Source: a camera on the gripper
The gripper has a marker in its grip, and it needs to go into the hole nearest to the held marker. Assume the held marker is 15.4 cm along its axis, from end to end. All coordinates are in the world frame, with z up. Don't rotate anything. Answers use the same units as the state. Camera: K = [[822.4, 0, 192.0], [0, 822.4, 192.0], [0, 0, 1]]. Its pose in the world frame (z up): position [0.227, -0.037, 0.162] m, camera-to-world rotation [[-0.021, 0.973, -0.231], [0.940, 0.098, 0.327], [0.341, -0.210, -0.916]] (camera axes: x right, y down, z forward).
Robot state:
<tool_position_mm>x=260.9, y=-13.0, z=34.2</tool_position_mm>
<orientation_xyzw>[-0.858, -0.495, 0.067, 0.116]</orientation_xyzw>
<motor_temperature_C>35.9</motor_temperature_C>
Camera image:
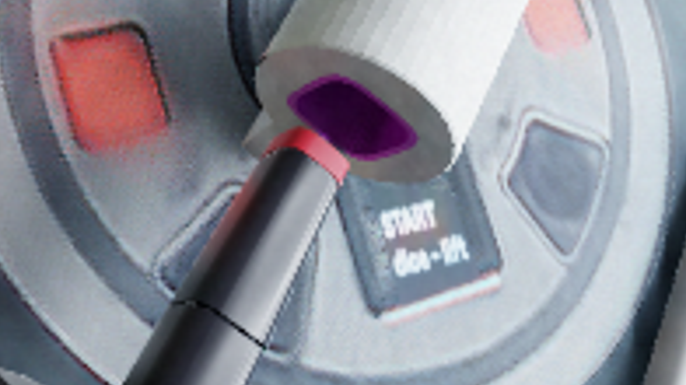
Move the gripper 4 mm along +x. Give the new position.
x=264.9, y=-13.0, z=34.2

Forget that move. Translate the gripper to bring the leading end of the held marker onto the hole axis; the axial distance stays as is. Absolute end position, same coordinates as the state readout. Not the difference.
x=262.8, y=-9.6, z=33.7
